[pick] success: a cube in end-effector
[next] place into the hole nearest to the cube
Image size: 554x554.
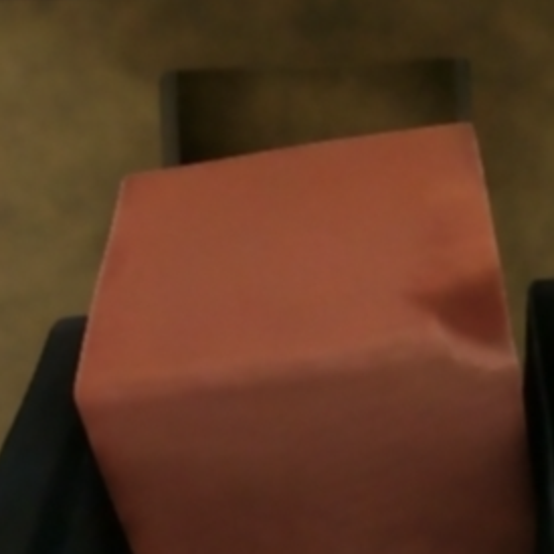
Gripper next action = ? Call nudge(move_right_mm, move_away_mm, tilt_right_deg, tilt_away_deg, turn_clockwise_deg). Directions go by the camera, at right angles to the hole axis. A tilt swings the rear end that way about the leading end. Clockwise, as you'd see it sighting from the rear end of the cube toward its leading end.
nudge(-0.1, -0.2, 0, -15, 7)
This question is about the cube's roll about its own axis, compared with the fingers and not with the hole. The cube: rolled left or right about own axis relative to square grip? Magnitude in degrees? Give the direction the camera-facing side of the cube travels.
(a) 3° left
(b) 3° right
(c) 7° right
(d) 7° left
d
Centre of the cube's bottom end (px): (321, 288)
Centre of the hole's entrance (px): (319, 213)
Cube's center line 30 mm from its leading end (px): (320, 486)
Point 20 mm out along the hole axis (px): (320, 266)
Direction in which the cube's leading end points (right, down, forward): [-0.05, -0.54, 0.84]
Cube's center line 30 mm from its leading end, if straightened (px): (322, 408)
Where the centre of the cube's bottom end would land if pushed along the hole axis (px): (320, 215)
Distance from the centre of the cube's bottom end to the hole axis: 0 mm
